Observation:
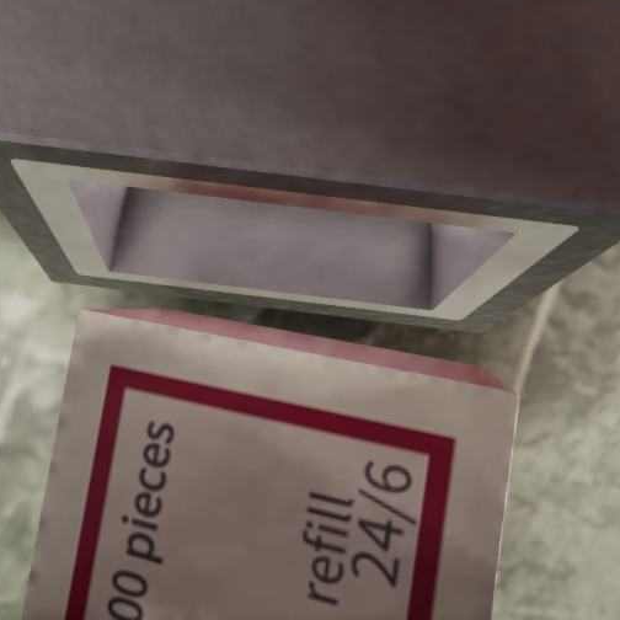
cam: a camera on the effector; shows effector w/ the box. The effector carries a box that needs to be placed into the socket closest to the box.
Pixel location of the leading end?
(301, 340)
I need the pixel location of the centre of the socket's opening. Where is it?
(279, 255)
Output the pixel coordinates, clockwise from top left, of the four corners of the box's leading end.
(77, 308), (167, 308), (487, 367), (521, 393)
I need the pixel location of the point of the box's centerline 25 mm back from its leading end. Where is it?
(261, 594)
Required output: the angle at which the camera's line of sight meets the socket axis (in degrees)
69 deg
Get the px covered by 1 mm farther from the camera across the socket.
3.5
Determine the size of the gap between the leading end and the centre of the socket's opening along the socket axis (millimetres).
8.2 mm
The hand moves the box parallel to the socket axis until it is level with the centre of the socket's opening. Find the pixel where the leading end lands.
(307, 264)
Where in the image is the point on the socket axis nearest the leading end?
(271, 332)
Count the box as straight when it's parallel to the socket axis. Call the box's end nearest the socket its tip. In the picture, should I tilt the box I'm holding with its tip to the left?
Yes
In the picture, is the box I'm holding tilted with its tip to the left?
No
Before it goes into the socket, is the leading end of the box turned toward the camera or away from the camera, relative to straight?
toward
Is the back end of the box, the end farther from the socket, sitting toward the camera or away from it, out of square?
Away from it
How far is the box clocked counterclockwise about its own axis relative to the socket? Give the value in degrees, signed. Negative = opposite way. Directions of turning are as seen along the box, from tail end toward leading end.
+14
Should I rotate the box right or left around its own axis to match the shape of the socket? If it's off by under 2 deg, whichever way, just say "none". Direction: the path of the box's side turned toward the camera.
Right
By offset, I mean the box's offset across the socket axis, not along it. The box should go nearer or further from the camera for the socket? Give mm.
Nearer, 2.0 mm.
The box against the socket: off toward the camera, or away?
away
